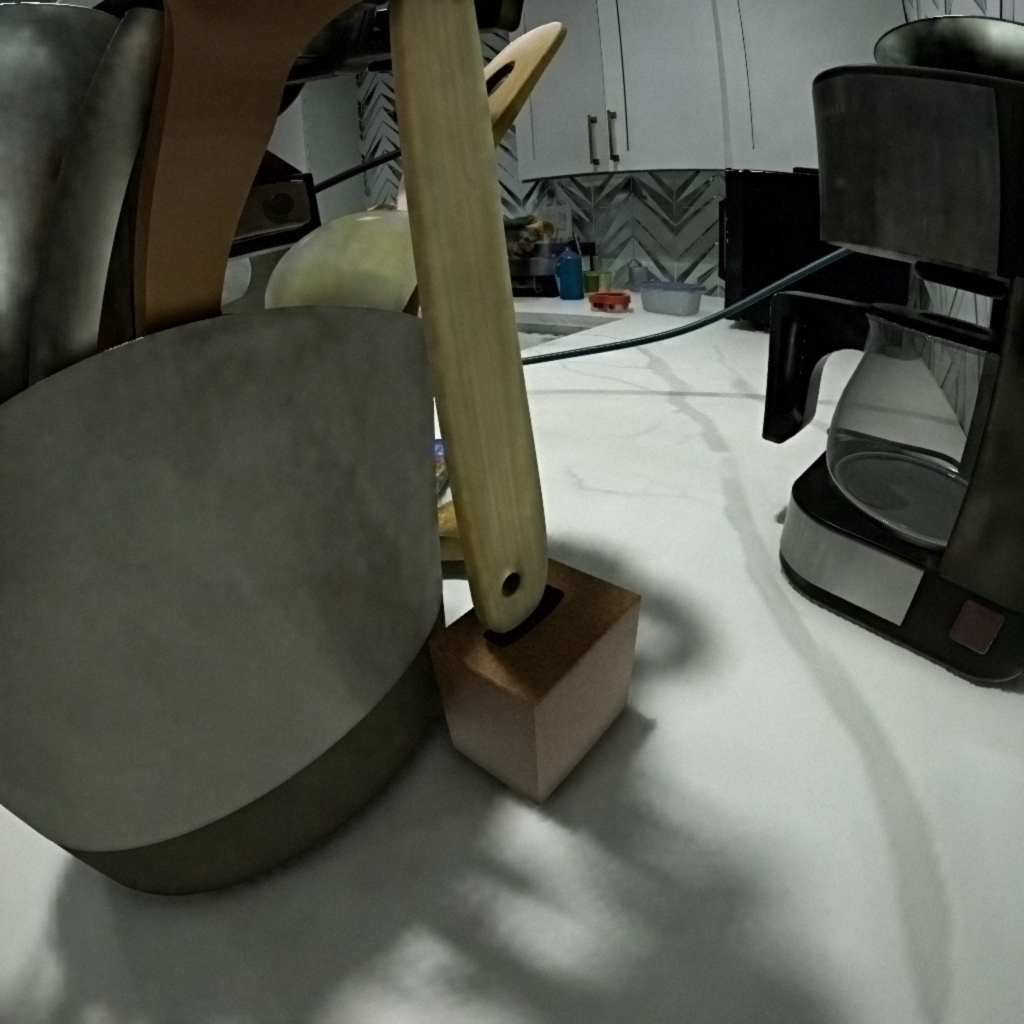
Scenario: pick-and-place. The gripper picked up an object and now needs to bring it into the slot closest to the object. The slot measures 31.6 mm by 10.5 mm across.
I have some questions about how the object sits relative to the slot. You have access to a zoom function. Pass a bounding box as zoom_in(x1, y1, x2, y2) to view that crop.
zoom_in(260, 170, 780, 690)
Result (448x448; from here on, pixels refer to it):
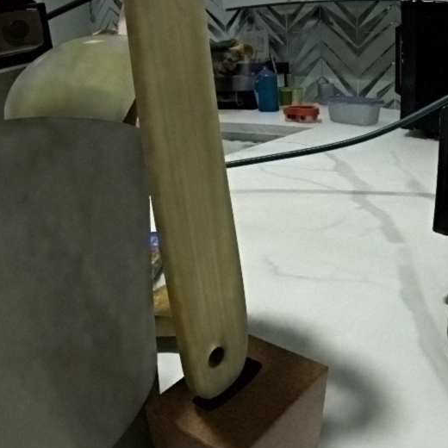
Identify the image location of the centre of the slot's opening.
[230, 383]
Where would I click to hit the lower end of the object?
[221, 386]
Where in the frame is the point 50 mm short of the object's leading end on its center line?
[206, 264]
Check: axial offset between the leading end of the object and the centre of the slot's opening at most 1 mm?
yes
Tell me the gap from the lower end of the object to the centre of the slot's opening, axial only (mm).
0 mm
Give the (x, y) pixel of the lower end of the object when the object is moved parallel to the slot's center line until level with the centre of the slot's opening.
[221, 386]
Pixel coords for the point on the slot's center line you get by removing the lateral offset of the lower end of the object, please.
[230, 382]
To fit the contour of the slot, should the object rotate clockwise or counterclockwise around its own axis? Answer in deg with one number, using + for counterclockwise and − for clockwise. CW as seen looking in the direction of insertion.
3
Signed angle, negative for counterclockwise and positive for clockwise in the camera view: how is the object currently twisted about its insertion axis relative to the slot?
3°
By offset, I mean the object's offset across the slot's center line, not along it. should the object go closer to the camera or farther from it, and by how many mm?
farther from the camera, 2 mm
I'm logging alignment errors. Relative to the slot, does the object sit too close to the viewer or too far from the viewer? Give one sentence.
It sits too close to the viewer.
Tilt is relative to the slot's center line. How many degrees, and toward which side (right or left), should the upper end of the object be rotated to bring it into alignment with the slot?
2° to the right
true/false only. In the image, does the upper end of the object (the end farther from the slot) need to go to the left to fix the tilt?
false
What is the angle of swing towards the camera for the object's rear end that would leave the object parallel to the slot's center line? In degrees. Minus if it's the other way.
-3
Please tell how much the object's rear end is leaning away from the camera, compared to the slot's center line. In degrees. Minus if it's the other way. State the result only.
-3
